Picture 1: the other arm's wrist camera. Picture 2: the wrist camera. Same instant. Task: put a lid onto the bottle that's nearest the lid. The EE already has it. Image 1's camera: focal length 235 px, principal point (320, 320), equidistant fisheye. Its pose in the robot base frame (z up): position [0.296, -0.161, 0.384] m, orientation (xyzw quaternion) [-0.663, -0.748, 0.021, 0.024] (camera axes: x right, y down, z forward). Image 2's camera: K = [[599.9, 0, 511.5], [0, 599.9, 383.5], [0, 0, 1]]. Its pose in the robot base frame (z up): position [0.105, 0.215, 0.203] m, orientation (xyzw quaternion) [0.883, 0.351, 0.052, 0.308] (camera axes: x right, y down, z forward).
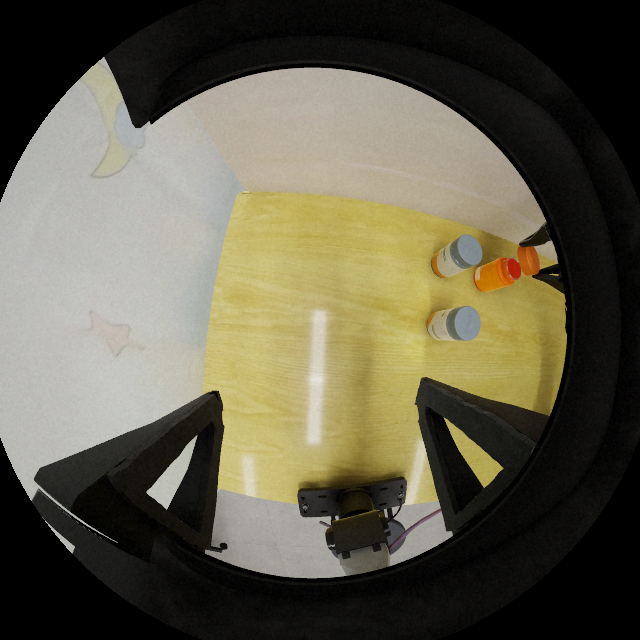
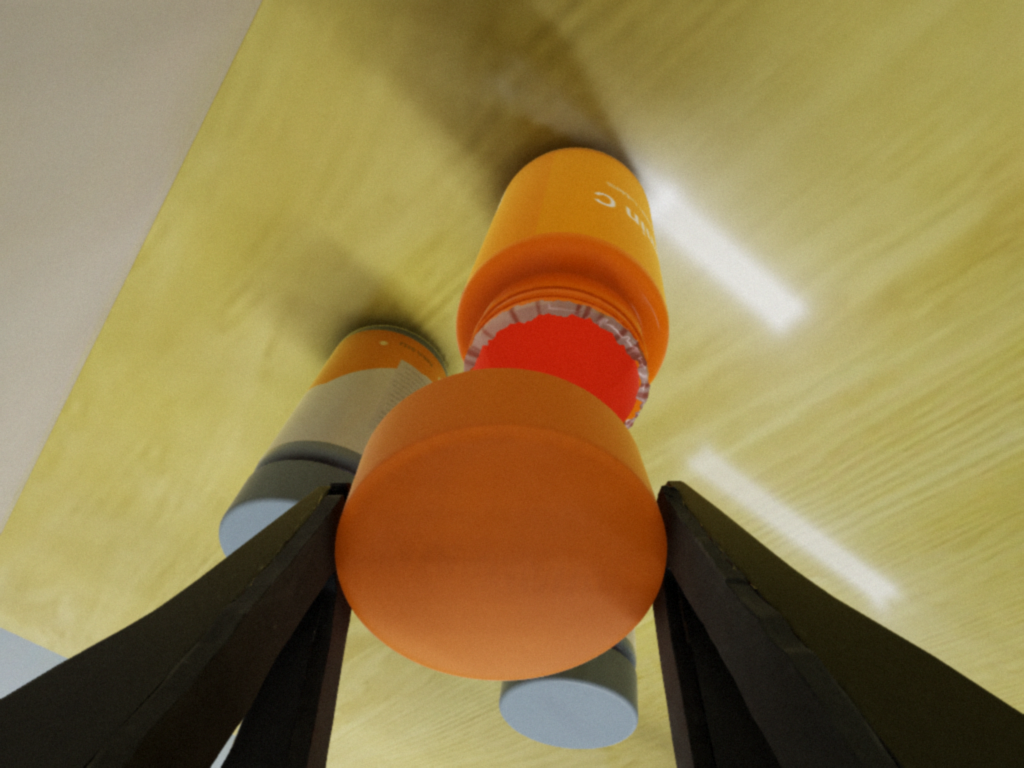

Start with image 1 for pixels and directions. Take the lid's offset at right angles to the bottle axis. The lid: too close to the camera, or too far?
Too close
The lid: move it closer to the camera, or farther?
Farther
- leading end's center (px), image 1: (524, 260)
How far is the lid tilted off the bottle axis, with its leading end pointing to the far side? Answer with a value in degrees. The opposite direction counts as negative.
-11
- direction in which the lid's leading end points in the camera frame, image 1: [-0.22, 0.04, 0.97]
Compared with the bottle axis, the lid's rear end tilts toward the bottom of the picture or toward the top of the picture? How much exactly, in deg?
down, 5 degrees
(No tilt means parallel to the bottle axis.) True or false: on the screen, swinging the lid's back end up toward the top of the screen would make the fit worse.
False
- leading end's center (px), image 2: (501, 496)
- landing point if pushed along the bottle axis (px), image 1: (511, 265)
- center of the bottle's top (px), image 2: (554, 385)
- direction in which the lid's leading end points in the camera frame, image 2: [-0.02, -0.44, 0.90]
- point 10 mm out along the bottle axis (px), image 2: (551, 414)
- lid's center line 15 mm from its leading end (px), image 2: (501, 555)
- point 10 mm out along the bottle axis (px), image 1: (518, 267)
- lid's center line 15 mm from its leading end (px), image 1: (531, 258)
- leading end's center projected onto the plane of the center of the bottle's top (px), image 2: (522, 389)
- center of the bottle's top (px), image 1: (514, 268)
